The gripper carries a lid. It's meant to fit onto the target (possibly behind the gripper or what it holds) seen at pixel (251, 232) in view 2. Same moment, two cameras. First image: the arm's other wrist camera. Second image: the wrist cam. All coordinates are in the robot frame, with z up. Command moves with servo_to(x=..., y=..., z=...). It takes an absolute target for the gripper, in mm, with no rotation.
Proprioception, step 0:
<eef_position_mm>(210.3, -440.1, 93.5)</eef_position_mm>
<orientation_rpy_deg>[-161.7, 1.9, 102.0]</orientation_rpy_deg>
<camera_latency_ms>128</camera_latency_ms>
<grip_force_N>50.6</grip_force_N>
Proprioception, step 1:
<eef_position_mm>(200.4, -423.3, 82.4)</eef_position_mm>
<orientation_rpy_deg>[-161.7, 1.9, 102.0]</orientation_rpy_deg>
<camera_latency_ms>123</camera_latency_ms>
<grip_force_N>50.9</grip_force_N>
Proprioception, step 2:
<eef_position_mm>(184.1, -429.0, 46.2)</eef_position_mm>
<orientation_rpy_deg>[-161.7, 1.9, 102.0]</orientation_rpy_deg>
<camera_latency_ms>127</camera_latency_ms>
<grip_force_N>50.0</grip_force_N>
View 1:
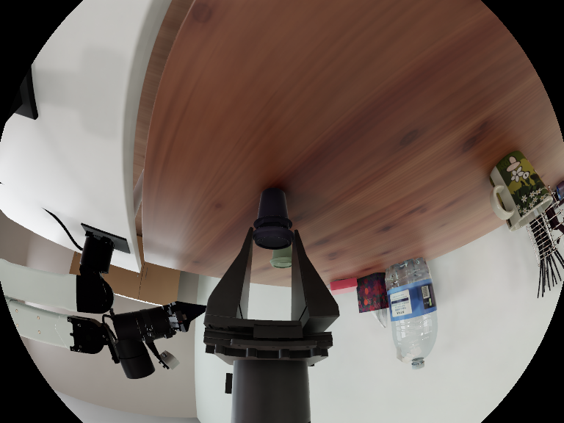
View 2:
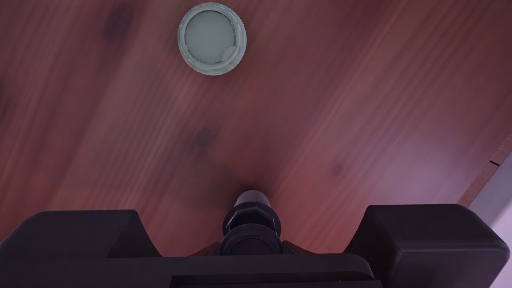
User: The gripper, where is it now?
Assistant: (184.1, -429.0, 46.2)
